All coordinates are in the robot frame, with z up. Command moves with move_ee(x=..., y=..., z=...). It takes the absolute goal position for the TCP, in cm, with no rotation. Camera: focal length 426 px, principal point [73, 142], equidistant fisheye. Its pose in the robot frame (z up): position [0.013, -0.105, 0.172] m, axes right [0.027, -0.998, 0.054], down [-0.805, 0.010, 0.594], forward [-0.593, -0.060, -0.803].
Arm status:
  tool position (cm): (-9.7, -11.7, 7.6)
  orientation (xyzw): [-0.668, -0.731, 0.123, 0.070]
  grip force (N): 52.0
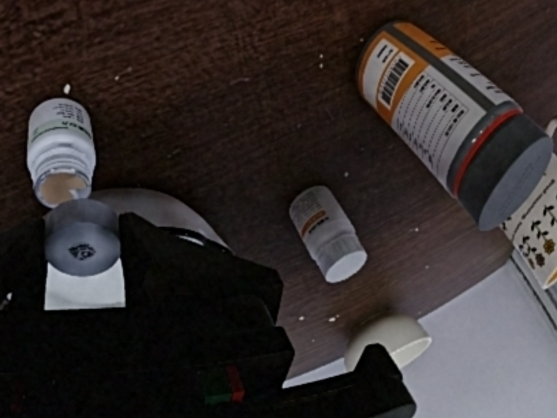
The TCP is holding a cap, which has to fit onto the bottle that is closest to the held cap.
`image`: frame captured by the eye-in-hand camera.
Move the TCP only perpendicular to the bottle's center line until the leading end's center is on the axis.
move_ee(x=-10.3, y=-11.1, z=7.6)
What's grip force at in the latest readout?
52.0 N
